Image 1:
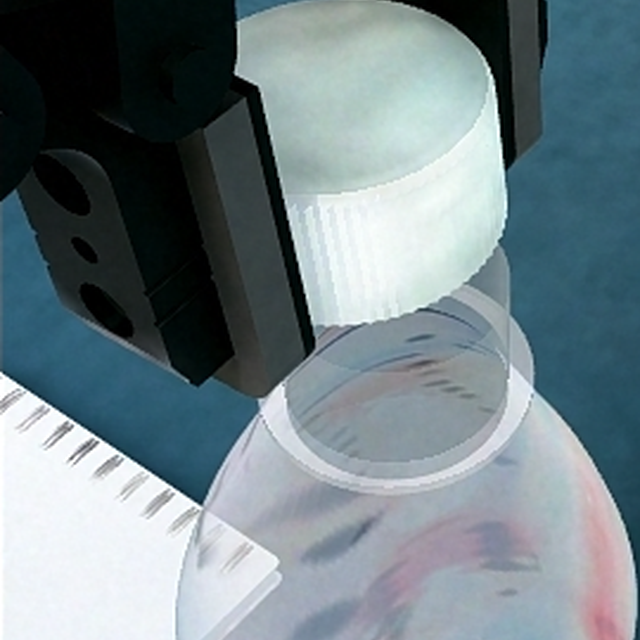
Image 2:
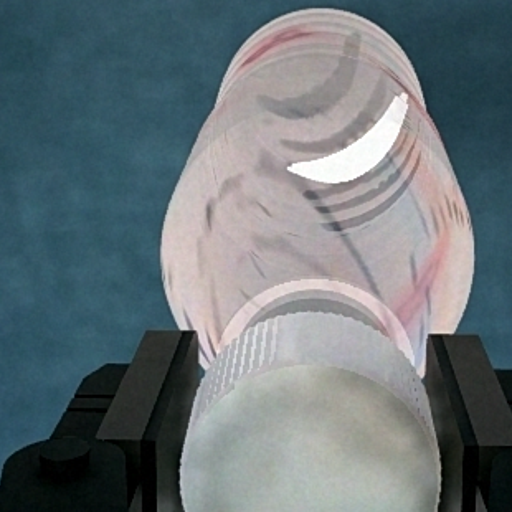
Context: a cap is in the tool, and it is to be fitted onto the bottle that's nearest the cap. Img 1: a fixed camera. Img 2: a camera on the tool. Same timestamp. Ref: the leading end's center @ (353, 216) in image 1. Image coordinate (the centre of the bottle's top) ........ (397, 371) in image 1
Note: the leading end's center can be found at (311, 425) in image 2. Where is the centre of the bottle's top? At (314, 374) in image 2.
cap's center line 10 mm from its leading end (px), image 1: (340, 145)
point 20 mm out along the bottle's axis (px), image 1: (389, 258)
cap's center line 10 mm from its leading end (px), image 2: (311, 458)
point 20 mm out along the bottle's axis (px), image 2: (313, 439)
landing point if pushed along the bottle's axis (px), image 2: (313, 348)
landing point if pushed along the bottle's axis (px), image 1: (365, 354)
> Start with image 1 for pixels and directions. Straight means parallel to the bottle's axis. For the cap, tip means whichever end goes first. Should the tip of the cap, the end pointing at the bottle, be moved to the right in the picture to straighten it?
No
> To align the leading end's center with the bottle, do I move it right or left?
right
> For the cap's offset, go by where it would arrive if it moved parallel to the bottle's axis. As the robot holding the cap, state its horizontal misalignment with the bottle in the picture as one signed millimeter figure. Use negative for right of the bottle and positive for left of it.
+3.4 mm
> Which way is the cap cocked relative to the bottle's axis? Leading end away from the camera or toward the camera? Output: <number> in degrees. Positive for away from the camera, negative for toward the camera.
-4
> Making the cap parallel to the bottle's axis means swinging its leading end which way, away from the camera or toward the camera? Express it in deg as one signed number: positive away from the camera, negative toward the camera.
4
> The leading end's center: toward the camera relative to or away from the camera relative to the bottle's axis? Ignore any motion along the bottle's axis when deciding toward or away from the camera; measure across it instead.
away
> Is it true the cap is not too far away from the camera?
No
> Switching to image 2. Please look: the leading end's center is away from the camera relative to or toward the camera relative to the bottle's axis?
toward
